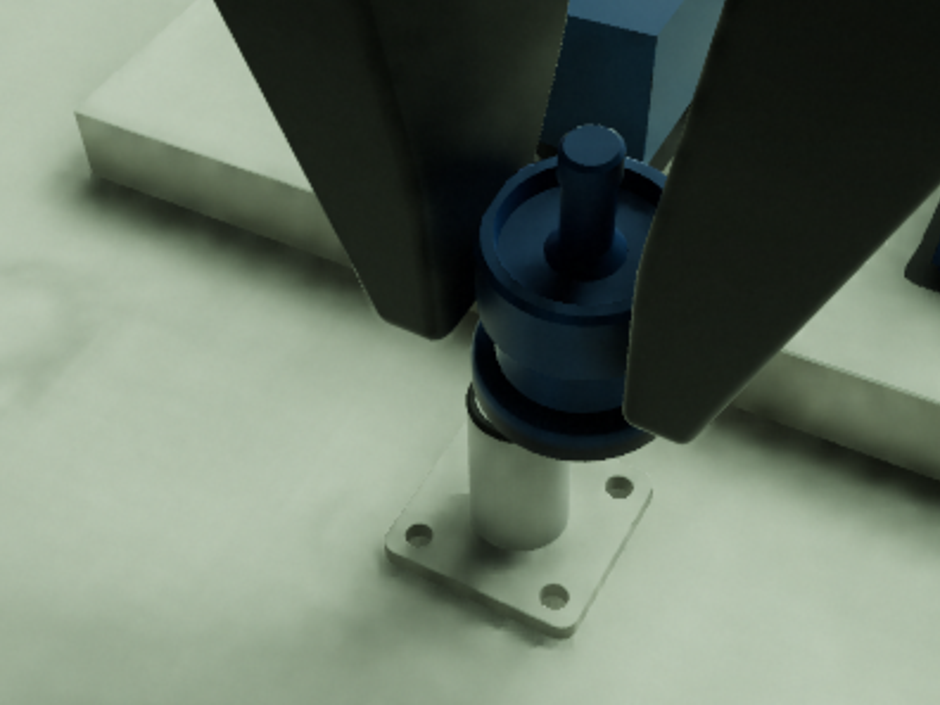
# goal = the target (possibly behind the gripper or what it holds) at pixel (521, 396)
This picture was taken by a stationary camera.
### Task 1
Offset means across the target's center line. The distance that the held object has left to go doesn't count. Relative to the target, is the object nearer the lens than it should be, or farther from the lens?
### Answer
Nearer
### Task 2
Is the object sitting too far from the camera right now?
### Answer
No
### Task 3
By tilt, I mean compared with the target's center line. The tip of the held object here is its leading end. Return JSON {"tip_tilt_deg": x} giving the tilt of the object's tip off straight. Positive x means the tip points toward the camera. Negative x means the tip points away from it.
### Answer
{"tip_tilt_deg": -8}
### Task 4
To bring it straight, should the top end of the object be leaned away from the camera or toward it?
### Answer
Lean it 8 degrees away from the camera.
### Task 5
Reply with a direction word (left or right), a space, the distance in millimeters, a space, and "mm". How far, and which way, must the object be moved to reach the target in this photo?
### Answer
left 4.0 mm
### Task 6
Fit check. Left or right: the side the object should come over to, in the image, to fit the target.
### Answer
Left
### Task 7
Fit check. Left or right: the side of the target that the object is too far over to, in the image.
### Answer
Right
